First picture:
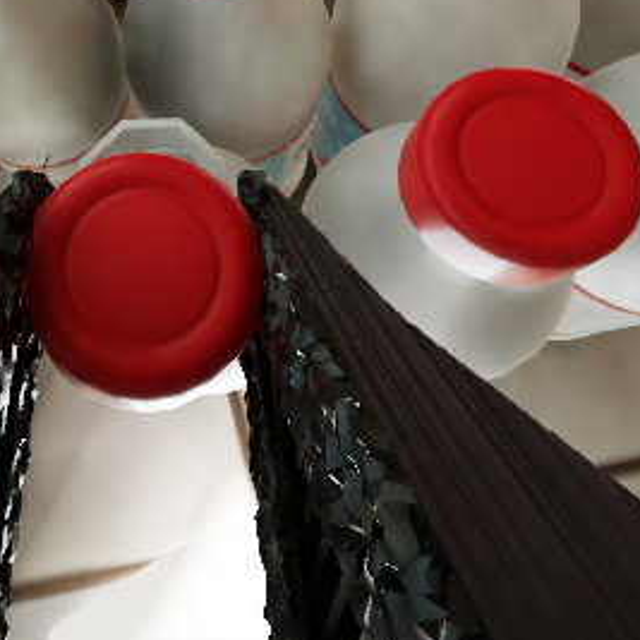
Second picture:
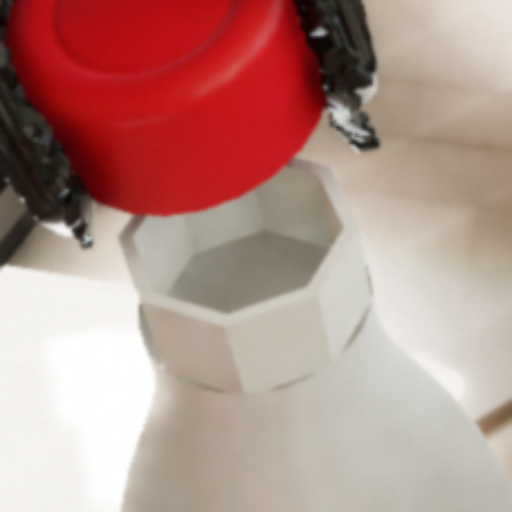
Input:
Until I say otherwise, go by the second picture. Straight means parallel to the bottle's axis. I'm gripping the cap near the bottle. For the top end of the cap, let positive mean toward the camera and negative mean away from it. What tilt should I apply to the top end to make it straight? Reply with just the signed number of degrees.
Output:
-5

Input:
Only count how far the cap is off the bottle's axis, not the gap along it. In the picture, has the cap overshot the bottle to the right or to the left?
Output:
It has overshot to the left.

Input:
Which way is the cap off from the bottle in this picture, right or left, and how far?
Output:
Left, 1.3 mm

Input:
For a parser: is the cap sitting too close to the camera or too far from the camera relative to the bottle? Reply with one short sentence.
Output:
It is too far from the camera.

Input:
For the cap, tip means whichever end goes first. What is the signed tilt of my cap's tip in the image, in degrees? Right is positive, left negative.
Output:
8°
